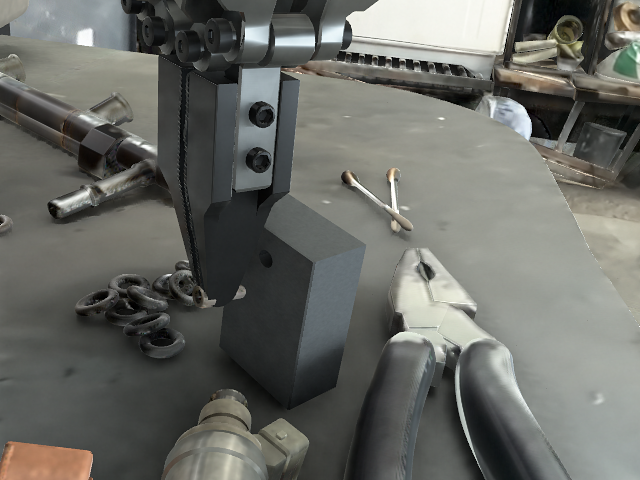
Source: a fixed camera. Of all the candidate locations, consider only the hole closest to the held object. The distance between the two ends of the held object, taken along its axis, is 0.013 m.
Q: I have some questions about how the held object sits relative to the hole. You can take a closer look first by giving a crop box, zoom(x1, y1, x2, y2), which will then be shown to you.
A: zoom(170, 180, 360, 370)
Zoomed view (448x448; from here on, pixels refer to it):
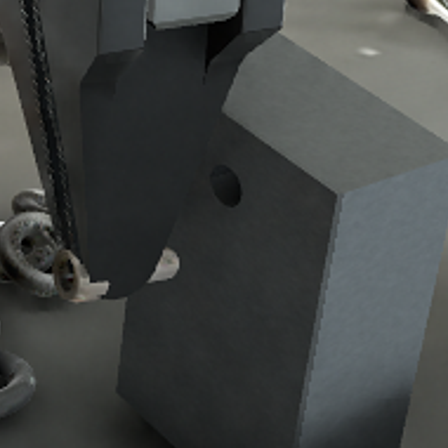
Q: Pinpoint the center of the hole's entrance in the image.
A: (225, 185)
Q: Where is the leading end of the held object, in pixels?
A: (172, 261)
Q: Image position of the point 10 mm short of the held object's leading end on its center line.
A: (93, 271)
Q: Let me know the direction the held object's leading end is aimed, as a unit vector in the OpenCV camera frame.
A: [0.77, -0.05, 0.63]
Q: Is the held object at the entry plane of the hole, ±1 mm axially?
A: No
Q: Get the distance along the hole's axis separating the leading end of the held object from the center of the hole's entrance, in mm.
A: 15
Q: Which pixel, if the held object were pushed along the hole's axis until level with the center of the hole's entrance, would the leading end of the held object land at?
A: (274, 226)
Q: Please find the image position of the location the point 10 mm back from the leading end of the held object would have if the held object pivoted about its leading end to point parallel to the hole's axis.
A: (97, 287)
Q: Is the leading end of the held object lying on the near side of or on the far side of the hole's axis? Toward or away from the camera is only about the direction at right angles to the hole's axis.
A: Near side
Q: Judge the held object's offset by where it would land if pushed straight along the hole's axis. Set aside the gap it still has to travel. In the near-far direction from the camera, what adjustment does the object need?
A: Move it farther from the camera.
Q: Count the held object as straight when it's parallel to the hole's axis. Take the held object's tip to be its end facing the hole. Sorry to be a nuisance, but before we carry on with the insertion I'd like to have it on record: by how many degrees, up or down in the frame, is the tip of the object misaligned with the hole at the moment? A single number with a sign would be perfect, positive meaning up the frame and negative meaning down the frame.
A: -10°
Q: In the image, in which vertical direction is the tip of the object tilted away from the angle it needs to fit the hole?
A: Down
